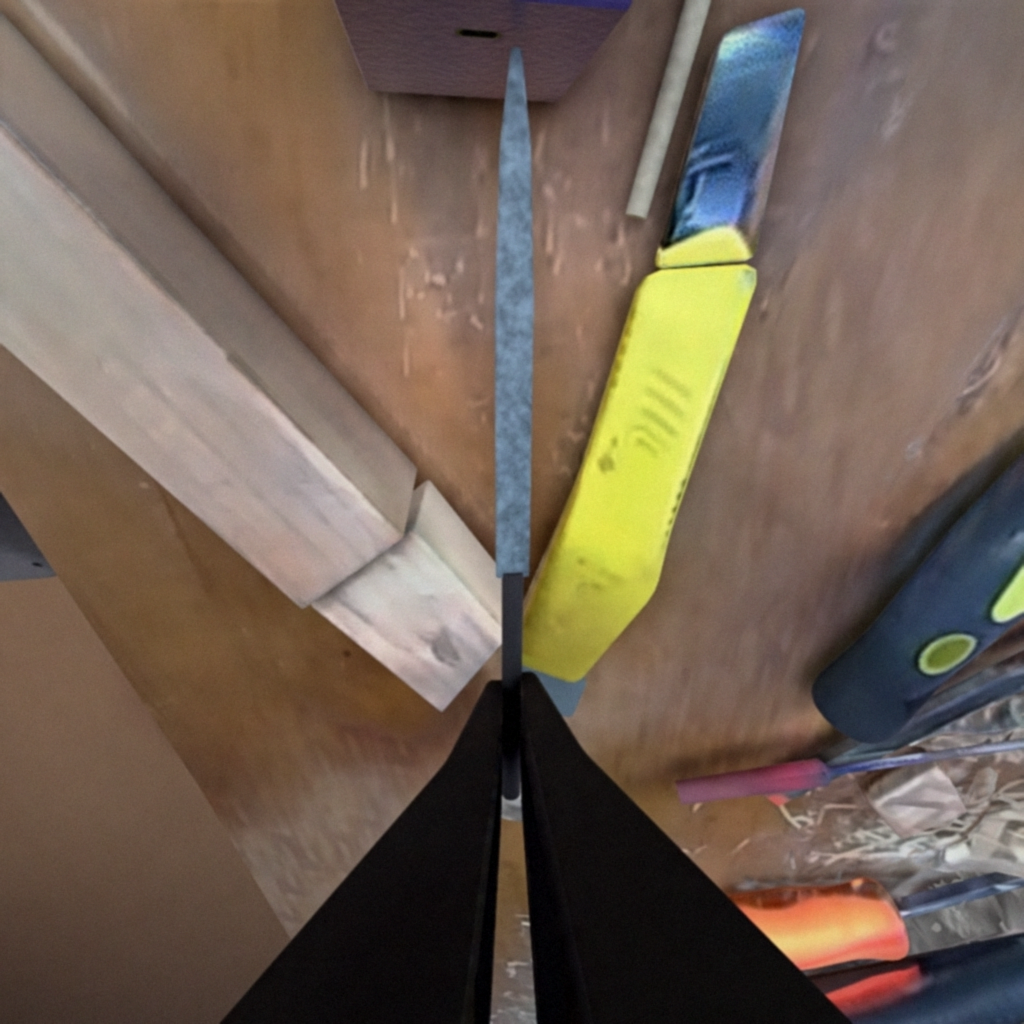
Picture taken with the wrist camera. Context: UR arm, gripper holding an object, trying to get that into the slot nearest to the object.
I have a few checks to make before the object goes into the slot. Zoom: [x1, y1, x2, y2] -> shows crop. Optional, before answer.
[310, 0, 600, 290]
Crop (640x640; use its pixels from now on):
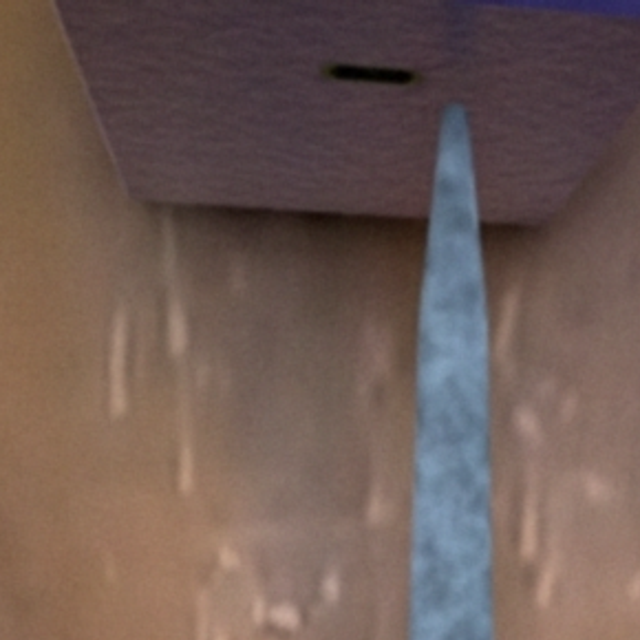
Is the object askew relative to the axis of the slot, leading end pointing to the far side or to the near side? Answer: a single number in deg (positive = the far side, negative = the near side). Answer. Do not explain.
10
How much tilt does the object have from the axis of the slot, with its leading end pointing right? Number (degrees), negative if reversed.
0
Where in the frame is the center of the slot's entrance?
[371, 74]
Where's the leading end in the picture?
[454, 111]
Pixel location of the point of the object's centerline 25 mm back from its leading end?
[452, 527]
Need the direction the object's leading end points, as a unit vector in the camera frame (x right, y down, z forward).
[0.00, -0.96, -0.29]
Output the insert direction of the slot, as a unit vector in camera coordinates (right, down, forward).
[0.02, -0.89, -0.45]
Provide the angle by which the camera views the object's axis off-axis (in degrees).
64°
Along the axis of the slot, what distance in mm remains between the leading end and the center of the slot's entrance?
2 mm
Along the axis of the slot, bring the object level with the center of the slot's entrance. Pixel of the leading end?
[455, 74]
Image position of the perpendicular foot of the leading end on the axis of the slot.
[372, 111]
